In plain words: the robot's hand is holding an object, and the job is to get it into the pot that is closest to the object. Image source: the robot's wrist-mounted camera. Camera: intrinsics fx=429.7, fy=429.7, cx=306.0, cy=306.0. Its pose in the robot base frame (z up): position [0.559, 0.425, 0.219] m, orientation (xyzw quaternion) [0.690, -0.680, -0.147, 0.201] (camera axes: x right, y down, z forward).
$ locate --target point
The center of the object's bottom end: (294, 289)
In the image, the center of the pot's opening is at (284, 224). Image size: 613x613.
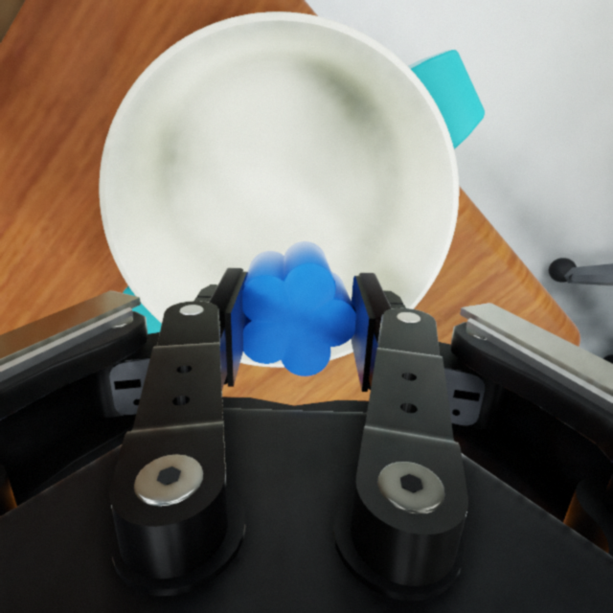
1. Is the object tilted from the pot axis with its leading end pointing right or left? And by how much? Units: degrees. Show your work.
Leading end at (294, 289)
30 mm back along its center line: (295, 316)
If it were straight, that would be at (298, 329)
The difference has a component of 1.3 px left
At about 3.08 px/mm, that's 1.3 / 3.08 = 0.4 mm
Its tail end leans asin(0.4 / 30) = 1° that way, so its leading end points right
Final answer: right, 1°
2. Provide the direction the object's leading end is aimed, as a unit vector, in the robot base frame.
[-0.16, -0.03, -0.99]
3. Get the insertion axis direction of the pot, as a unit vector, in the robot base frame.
[0.00, 0.00, -1.00]
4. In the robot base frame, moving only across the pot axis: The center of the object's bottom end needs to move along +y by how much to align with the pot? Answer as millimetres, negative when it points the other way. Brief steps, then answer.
Move right ≈ -1.3 mm, along [0.10, -0.99, 0.00]
Move to the far side ≈ -23.9 mm, along [-0.99, -0.10, 0.00]
y: -1.3 × -0.99 + -23.9 × -0.1 = 3.7 mm
Final answer: 3.7
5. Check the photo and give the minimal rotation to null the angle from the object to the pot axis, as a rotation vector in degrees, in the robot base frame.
[2, -9, 0]
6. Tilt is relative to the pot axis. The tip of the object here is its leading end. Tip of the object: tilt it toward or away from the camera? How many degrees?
Toward, 9°
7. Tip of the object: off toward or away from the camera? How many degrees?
Away, 9°
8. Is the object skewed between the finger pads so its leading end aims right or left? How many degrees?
left, 2°
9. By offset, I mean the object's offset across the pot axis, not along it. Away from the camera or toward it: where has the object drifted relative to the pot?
Away from it
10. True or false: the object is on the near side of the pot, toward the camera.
False
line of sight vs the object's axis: 17°
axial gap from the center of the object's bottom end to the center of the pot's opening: 6.8 mm
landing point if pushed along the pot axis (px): (293, 281)
